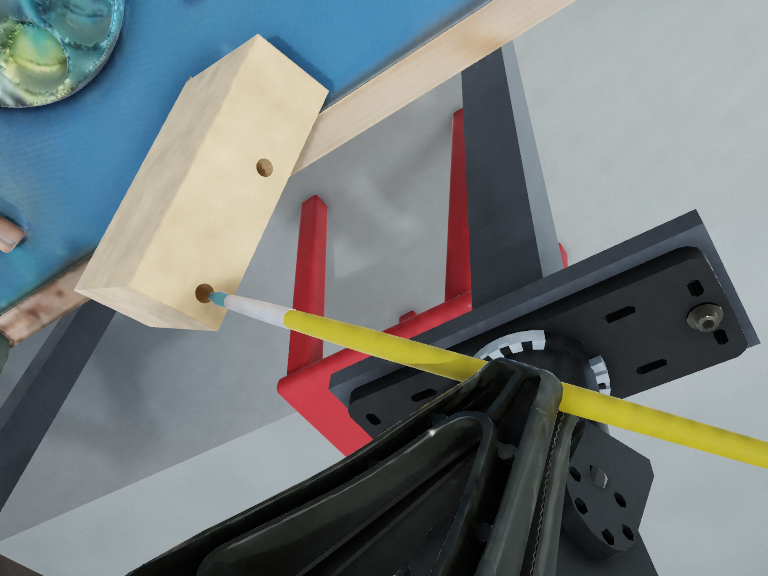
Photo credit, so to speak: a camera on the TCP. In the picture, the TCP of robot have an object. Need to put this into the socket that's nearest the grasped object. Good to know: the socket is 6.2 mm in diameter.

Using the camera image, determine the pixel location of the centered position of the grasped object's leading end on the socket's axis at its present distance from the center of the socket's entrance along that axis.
[206, 293]
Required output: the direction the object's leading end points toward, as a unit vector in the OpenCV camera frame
[-0.66, -0.13, 0.74]
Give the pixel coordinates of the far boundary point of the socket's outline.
[214, 293]
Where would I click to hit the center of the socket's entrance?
[204, 293]
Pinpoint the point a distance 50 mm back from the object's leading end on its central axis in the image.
[304, 323]
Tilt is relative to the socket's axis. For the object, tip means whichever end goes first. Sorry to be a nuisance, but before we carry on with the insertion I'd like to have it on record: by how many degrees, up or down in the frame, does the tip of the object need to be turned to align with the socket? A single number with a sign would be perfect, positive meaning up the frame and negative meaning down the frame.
-9°
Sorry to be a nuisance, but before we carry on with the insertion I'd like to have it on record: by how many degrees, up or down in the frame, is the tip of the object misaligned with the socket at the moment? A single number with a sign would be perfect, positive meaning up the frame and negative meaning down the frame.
+9°
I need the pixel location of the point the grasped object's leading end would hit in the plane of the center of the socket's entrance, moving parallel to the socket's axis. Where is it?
[208, 296]
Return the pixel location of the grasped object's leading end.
[210, 296]
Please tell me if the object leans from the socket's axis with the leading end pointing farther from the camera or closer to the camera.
Closer
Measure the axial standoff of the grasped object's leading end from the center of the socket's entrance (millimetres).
1.6 mm
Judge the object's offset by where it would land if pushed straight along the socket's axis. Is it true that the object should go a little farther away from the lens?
No
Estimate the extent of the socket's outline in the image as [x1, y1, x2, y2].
[195, 283, 214, 303]
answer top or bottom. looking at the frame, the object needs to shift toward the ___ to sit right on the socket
top
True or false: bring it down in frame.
False
